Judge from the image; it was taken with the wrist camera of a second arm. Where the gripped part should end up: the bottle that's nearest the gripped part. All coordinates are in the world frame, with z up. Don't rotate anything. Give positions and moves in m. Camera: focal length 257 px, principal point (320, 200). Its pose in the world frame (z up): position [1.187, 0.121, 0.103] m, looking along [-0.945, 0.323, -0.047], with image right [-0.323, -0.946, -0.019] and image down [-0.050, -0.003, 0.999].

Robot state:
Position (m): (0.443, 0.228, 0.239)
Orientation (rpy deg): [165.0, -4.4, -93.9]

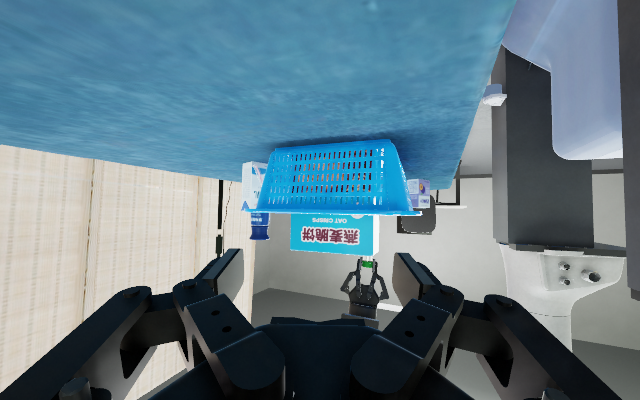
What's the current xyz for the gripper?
(0.443, 0.228, 0.239)
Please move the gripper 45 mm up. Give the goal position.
(0.443, 0.228, 0.284)
